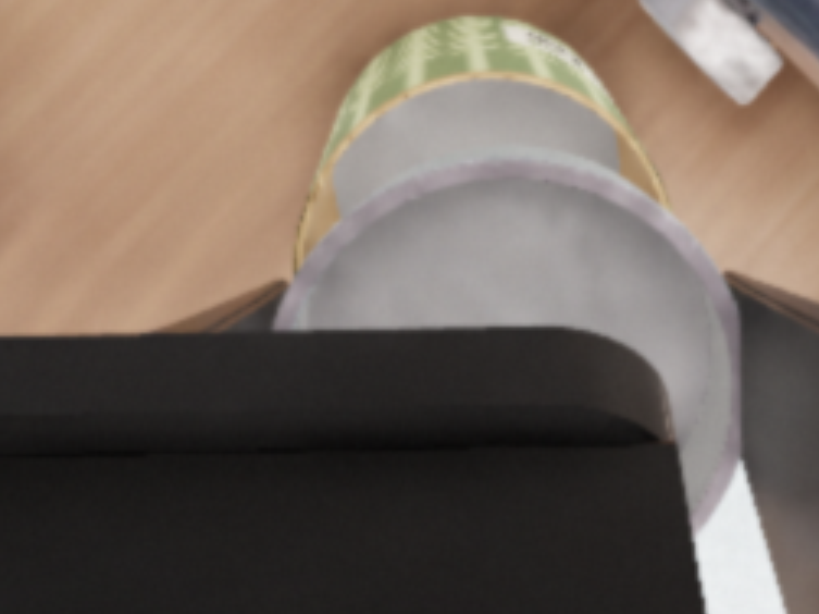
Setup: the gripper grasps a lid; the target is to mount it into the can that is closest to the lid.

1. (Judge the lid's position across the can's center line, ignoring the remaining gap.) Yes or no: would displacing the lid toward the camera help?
Yes
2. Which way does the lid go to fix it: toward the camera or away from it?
Toward the camera, 1.7 mm.
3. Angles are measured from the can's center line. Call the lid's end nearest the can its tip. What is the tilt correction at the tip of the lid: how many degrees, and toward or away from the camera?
6° away from the camera
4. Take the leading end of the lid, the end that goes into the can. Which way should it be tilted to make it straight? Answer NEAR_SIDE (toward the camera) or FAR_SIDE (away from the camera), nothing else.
FAR_SIDE
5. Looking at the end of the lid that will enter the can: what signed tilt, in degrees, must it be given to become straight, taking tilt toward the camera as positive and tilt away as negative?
-6°
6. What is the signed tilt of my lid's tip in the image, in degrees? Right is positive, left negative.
4°
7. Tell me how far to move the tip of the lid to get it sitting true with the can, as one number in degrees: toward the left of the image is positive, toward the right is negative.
4°
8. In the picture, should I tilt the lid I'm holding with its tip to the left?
Yes
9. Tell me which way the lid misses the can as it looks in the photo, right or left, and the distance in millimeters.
Right, 1.0 millimeters
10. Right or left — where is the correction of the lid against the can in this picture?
Left
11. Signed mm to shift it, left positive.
1.0 mm
